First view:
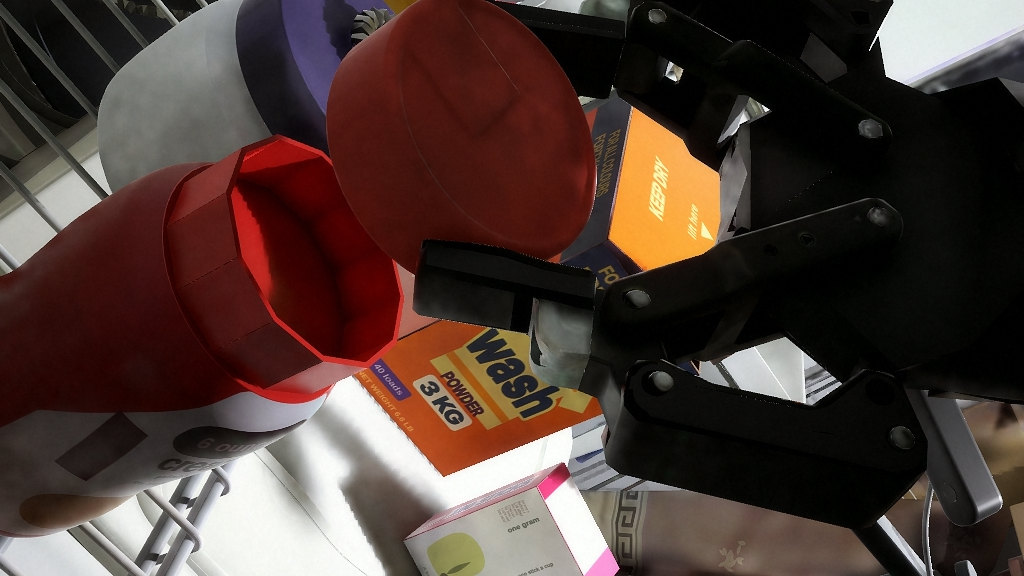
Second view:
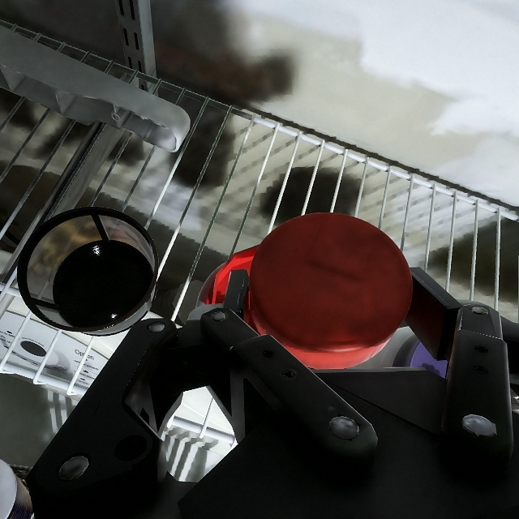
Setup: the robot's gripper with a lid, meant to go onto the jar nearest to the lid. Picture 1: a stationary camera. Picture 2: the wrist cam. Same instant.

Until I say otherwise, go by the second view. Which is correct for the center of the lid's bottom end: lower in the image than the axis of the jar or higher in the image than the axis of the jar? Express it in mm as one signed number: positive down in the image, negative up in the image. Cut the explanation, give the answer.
7
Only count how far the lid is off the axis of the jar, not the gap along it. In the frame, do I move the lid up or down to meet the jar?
up
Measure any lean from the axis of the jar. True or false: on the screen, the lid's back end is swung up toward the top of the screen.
True
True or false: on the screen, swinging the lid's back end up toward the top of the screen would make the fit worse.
True
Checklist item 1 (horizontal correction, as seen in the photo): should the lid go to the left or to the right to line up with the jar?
Left
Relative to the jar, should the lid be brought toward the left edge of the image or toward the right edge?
It should be brought toward the left edge.
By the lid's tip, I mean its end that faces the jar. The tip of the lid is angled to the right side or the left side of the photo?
It is angled to the right side.
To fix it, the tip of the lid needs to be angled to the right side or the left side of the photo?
It needs to be angled to the left side.
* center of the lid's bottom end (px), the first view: [438, 161]
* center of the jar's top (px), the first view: [323, 248]
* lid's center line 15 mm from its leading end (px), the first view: [480, 135]
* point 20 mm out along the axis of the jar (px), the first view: [391, 212]
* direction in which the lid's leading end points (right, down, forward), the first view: [-0.68, 0.31, 0.67]
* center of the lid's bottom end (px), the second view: [322, 298]
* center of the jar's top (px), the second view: [270, 296]
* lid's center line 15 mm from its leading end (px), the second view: [327, 282]
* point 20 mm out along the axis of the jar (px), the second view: [279, 285]
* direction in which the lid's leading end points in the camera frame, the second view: [0.03, 0.52, 0.85]
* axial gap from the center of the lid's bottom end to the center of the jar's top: 27 mm
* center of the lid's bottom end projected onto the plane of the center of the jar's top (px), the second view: [304, 311]
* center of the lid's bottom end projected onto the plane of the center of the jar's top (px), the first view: [350, 209]
